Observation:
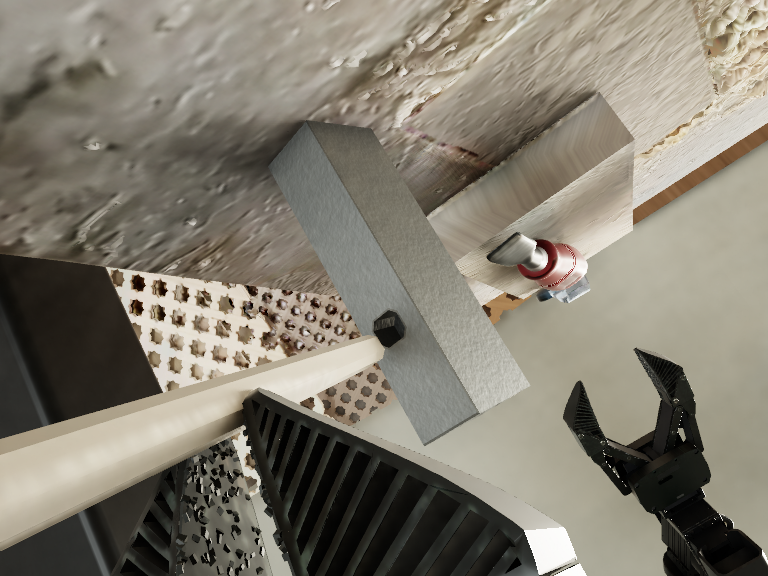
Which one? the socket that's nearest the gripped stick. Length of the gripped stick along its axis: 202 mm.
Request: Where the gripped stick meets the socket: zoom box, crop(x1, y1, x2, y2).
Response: crop(240, 230, 430, 420)
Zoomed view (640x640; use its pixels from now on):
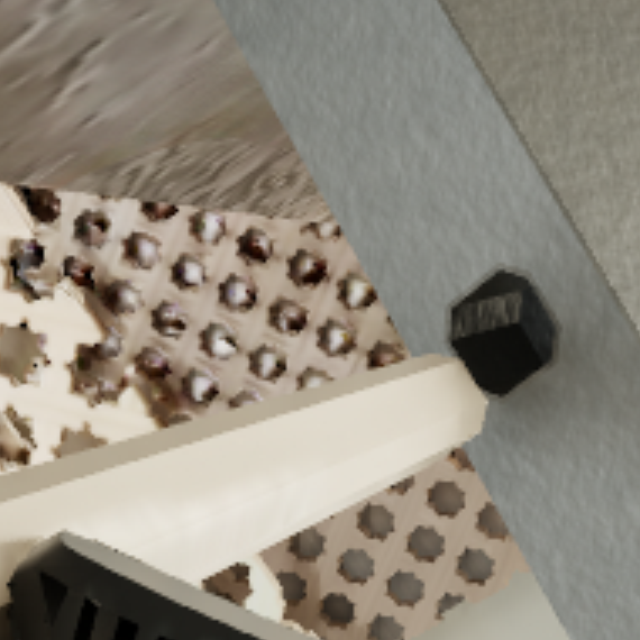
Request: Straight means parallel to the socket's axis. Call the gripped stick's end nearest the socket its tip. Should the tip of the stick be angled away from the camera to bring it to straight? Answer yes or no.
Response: no
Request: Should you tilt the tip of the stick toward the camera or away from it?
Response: toward
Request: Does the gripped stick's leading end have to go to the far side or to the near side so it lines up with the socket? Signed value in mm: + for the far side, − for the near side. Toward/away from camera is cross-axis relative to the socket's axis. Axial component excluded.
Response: 0
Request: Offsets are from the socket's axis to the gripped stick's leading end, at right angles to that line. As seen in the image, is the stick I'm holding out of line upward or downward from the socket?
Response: downward
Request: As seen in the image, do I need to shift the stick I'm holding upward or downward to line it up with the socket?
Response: upward
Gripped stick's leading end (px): (428, 410)
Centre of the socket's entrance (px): (501, 333)
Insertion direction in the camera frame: [0.60, -0.11, 0.79]
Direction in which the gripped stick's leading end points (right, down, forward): [0.21, 0.01, 0.98]
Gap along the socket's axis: 14 mm
